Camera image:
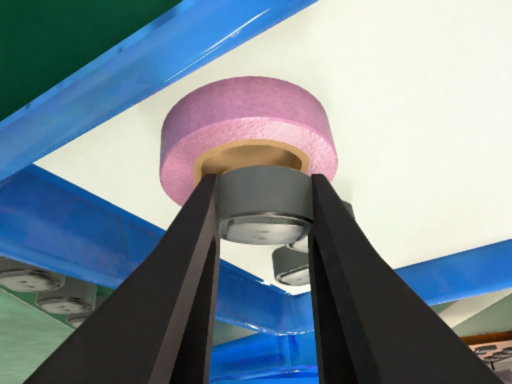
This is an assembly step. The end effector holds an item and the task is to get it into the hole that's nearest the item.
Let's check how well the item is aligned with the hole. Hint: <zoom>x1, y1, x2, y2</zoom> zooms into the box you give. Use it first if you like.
<zoom>160, 90, 390, 320</zoom>
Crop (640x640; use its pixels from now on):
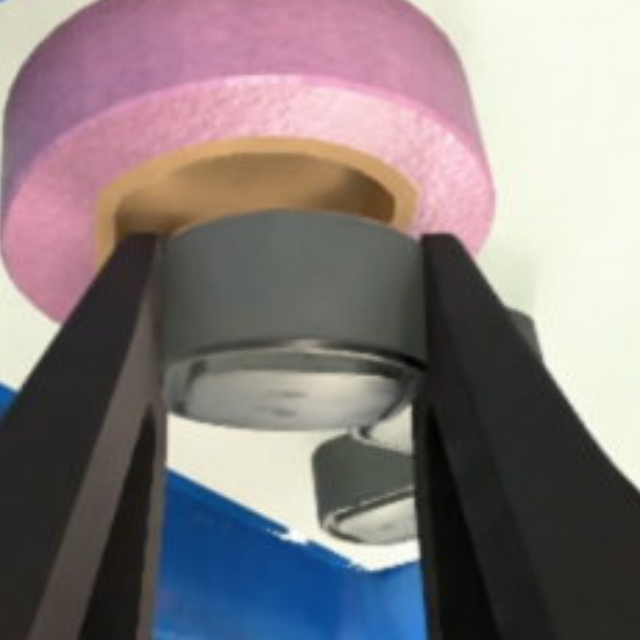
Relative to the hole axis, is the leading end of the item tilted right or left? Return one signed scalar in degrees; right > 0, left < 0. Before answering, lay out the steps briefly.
Leading end at (289, 265)
10 mm back along its center line: (289, 364)
If it were straight, that would be at (300, 356)
The difference has a component of 11.9 px left
At about 10.87 px/mm, that's 11.9 / 10.87 = 1.1 mm
Its rear end leans asin(1.1 / 10) = 6° that way, so its leading end points right
Answer: 6
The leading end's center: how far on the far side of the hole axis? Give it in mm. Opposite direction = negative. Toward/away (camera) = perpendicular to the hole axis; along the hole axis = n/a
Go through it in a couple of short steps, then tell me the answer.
Leading end at (289, 265), hole at (250, 249)
Gap along the axis ≈ 3.8 mm
Pushed straight in, it lands at (285, 232)
Its miss has a component of 12.7 px toward the camera
Scale that way ≈ 5.65 px/mm
Offset = 12.7 / 5.65 = 2.2 mm
Answer: -2.2
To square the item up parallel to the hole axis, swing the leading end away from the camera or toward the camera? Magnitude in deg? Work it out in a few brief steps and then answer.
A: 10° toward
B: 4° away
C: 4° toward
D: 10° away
If it were straight, the item would be seen about 57° from end-on
It's seen about 67° from end-on
Its rear end leans 67 - 57 = 10° away from the camera, so its leading end points toward the camera
Answer: D
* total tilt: 12°
